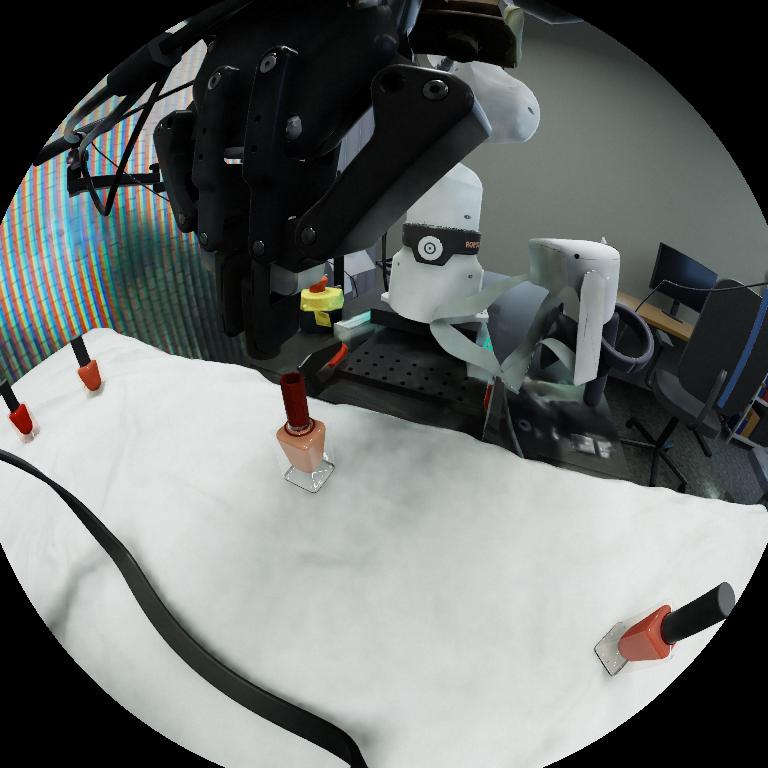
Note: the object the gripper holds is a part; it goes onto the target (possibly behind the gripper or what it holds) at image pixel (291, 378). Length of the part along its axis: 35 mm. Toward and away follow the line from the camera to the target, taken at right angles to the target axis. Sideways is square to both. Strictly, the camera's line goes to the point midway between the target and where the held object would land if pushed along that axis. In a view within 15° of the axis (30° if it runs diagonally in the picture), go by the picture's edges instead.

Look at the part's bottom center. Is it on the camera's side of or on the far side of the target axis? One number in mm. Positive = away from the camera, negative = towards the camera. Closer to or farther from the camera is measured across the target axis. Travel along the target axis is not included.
-0.6

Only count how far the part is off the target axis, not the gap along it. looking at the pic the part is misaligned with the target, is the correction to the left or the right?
to the right

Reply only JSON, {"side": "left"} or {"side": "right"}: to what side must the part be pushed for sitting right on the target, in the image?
{"side": "right"}

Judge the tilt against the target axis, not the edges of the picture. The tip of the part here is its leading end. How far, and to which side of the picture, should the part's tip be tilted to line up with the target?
5.5° to the right

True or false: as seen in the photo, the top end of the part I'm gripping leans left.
False

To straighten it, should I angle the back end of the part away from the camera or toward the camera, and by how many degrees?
Away from the camera, 10.3 degrees

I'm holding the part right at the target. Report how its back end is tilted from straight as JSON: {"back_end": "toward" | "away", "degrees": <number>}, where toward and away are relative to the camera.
{"back_end": "toward", "degrees": 10.3}

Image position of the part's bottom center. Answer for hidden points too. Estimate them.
(264, 349)

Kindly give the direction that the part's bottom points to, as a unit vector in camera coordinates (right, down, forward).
[-0.20, 0.72, 0.66]

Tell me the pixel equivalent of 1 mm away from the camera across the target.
1.1

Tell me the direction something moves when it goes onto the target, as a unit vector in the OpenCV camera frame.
[-0.05, 0.82, 0.57]

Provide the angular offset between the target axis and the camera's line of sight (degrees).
57.2 degrees

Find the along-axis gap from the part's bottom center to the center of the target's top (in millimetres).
19.4 mm

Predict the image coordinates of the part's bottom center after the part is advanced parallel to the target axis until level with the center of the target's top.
(270, 383)

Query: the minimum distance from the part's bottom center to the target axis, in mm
10.9 mm
